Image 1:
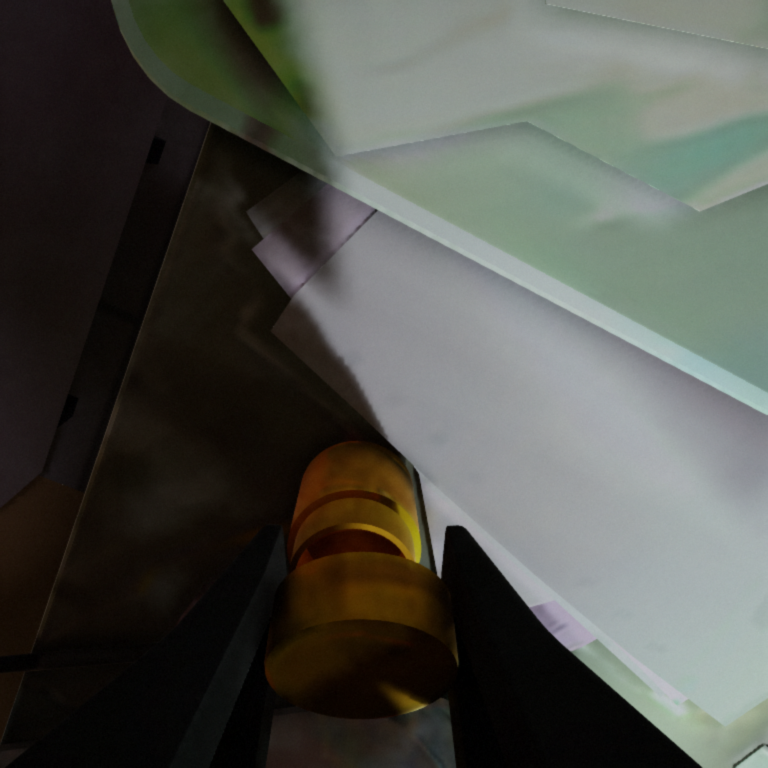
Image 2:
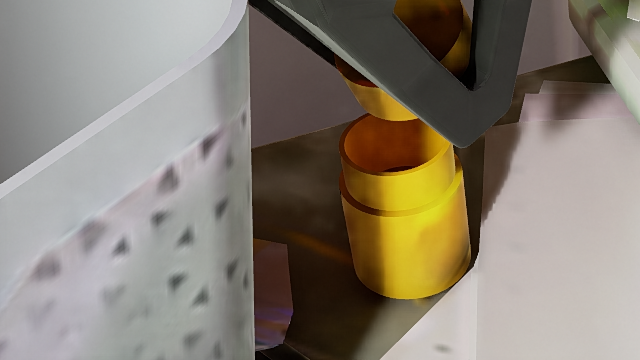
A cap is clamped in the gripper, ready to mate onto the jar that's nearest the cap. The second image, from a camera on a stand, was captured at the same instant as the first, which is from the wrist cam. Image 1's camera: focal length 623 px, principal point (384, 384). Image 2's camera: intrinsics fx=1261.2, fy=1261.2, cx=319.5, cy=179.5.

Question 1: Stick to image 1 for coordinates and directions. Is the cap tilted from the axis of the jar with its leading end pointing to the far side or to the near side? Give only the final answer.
Near side
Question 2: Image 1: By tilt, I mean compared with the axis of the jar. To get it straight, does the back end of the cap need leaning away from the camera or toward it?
Toward the camera
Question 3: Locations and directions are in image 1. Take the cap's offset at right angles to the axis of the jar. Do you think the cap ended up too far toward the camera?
Yes
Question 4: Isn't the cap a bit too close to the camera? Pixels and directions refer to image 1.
Yes
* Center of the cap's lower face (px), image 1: (362, 608)
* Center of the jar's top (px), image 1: (352, 580)
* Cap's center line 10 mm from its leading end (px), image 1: (361, 668)
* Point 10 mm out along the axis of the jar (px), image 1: (351, 615)
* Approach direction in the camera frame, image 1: [-0.02, -0.30, 0.95]
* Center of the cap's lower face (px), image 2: (416, 65)
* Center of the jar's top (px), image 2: (394, 139)
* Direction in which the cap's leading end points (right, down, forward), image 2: [0.41, 0.56, 0.72]
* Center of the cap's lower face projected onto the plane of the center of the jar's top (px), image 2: (424, 129)
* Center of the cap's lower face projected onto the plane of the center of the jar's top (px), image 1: (364, 549)
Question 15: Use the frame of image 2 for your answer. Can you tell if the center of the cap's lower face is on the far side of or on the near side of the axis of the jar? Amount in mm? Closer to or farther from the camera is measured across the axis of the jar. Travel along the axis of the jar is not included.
Far side, 2.2 mm
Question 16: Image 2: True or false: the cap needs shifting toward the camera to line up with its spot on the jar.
True
